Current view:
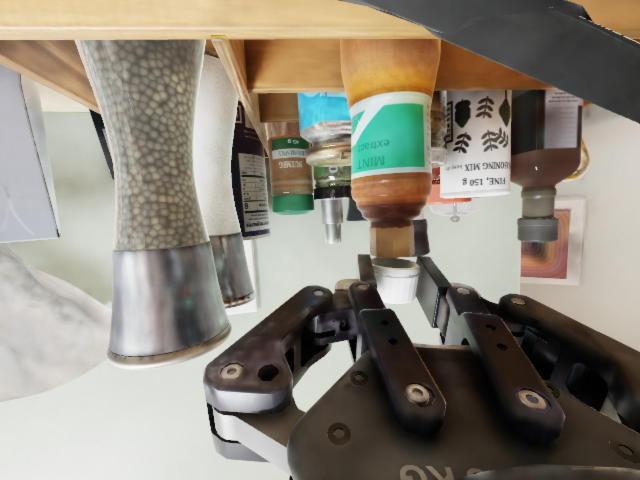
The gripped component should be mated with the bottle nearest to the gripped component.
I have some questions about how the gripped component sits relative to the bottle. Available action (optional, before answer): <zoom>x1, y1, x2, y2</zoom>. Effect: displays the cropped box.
<zoom>340, 220, 440, 320</zoom>
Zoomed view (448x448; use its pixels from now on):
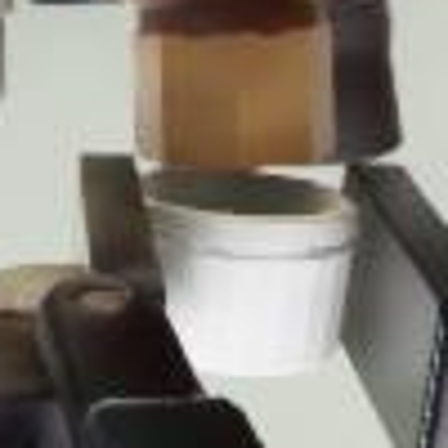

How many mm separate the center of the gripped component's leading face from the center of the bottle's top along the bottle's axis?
3.8 mm

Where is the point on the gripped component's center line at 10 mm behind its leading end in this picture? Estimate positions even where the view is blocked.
(228, 268)

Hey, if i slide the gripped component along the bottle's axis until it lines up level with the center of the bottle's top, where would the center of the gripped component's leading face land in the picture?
(233, 160)

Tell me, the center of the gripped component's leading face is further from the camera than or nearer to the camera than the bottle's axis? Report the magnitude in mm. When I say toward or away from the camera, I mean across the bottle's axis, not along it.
Can't tell exactly from this view: probably between 18.0 mm nearer and 2.0 mm nearer. A closer look or another angle would help.

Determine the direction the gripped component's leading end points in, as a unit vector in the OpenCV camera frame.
[0.04, -0.99, -0.15]

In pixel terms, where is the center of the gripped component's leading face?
(234, 190)

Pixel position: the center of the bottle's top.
(233, 153)

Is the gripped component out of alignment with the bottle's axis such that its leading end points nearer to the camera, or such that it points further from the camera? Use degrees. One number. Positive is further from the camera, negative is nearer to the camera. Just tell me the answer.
-1

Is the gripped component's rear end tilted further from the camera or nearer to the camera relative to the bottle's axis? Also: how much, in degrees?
Further, 1 degree

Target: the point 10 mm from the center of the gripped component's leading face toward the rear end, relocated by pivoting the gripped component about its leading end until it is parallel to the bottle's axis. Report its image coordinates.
(236, 269)

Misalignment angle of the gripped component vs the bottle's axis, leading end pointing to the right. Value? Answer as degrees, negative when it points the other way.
6
